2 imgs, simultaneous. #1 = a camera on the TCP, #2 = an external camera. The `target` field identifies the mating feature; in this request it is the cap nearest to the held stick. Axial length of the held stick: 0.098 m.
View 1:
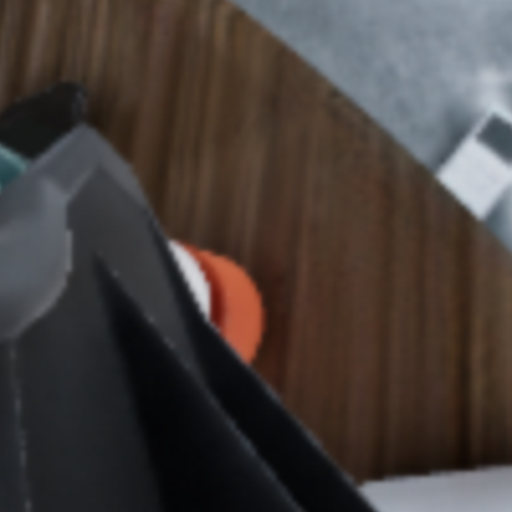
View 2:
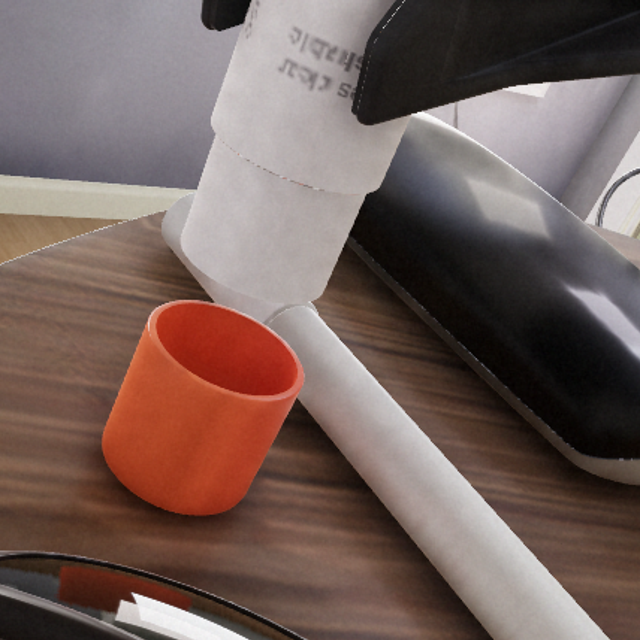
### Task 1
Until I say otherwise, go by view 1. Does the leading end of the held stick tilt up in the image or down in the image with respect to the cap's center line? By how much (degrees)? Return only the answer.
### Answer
3 degrees down
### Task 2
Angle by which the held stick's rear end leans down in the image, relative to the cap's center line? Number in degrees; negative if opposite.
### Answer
-3
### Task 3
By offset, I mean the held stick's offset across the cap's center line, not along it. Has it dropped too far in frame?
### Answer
No
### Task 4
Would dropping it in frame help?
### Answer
Yes
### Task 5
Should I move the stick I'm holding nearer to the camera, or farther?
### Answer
I should move it farther.
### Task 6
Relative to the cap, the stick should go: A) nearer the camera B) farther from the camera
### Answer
B
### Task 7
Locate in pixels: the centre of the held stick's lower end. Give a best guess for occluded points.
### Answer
(144, 307)
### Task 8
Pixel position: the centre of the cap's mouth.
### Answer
(161, 313)
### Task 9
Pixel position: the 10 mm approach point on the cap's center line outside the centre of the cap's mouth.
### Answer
(140, 311)
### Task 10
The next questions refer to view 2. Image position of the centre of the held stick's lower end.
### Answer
(253, 261)
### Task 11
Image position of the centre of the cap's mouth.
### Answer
(228, 347)
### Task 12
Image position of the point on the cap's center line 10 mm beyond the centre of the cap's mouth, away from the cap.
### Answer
(251, 296)
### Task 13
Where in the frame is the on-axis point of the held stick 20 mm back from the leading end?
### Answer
(298, 145)
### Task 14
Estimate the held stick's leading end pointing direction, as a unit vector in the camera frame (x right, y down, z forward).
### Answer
[-0.34, 0.82, 0.46]
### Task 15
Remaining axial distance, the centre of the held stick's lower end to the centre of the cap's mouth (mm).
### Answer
14.5 mm
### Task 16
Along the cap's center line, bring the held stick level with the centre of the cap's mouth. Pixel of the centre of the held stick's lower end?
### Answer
(219, 336)
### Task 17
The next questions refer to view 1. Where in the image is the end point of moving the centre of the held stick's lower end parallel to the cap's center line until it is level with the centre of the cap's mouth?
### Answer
(175, 311)
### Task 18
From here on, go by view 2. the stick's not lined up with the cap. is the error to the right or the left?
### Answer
to the left
